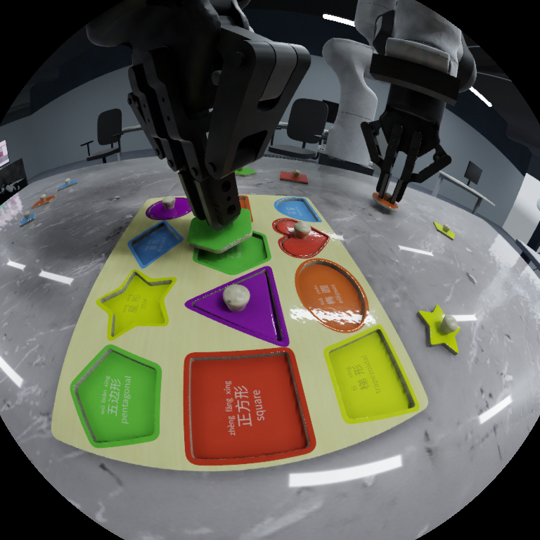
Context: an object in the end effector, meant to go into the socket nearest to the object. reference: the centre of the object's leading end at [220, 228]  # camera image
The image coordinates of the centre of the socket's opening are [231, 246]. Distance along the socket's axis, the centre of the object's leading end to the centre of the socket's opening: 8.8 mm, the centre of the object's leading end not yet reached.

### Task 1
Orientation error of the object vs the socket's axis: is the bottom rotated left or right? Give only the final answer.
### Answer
right
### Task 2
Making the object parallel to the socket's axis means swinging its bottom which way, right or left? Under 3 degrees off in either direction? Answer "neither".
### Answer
left
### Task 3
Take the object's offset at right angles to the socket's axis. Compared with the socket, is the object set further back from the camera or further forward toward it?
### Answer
Further back
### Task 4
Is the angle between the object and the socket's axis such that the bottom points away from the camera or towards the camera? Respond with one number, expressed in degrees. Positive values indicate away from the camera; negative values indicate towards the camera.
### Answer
+8
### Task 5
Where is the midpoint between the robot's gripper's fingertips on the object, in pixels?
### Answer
[214, 208]
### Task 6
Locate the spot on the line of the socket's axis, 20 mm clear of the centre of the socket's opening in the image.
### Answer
[231, 220]
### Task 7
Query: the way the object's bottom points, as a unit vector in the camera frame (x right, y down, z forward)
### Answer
[0.05, 0.62, 0.78]
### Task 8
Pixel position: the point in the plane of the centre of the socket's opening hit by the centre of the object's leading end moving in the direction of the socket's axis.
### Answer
[220, 238]
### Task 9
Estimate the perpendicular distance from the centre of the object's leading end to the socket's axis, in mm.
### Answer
12 mm
